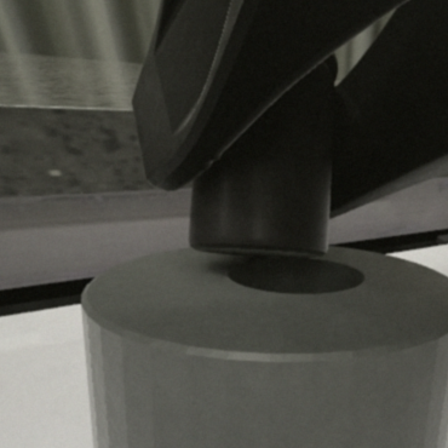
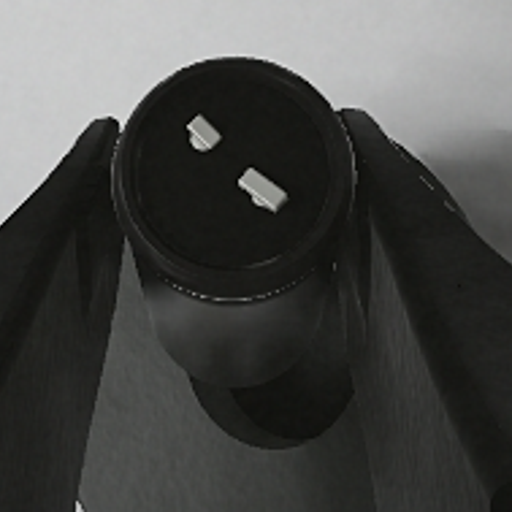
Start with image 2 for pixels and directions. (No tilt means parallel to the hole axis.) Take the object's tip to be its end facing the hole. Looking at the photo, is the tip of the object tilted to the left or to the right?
To the left.
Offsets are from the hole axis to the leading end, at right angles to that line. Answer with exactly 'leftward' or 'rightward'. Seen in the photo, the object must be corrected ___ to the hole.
rightward
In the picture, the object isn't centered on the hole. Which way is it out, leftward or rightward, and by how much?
Leftward, 5 mm
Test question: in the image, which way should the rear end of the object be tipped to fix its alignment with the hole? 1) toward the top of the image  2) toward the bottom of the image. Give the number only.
2
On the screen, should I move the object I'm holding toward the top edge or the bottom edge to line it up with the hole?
bottom
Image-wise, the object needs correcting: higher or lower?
Lower
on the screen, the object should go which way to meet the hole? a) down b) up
a
